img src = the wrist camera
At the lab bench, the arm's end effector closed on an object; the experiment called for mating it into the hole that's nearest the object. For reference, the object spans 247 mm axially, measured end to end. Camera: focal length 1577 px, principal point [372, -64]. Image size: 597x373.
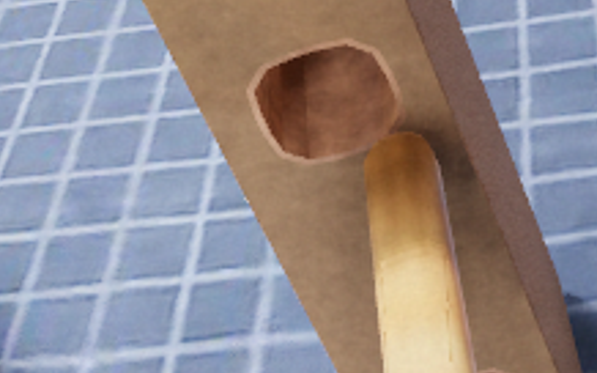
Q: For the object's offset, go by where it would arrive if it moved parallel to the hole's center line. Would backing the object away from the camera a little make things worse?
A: Yes
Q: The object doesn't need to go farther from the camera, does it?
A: No, it doesn't.
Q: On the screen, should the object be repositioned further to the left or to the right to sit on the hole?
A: It should be repositioned further to the left.
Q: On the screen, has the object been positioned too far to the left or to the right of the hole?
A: It has been positioned too far to the right.
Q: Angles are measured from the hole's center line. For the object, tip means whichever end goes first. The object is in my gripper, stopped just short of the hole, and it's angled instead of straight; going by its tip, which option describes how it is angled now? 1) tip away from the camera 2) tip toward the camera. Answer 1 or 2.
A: 1
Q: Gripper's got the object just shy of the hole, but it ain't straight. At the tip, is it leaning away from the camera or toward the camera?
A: Away
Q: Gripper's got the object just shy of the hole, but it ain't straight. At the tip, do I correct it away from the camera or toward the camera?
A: Toward
